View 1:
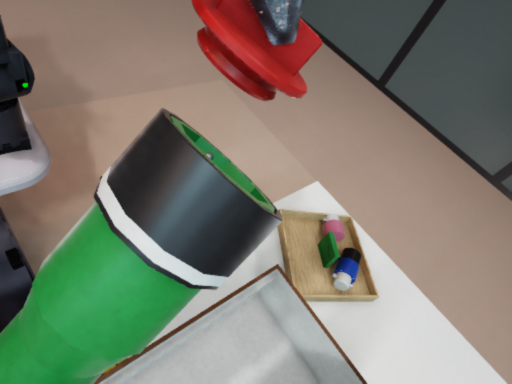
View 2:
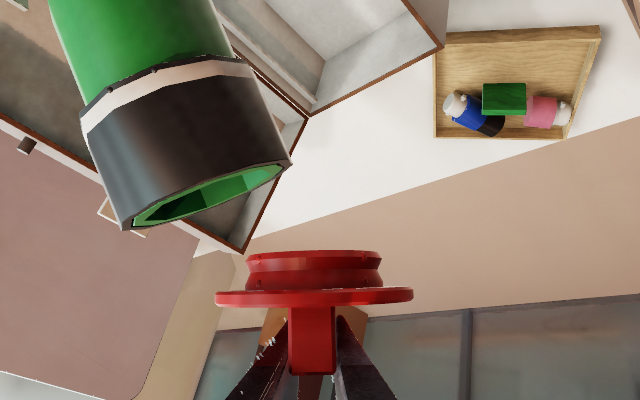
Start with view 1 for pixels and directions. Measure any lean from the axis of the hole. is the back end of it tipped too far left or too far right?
left
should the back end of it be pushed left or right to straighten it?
right
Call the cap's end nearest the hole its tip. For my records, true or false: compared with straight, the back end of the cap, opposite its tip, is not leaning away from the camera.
True
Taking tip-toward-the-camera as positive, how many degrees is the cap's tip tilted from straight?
-22 degrees
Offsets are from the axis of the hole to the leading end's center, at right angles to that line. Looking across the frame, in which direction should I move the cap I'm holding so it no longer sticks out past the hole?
To the right.
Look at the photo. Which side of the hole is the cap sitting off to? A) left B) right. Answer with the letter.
A
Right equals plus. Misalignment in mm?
-22.7 mm
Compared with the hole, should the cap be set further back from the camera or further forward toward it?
Further forward
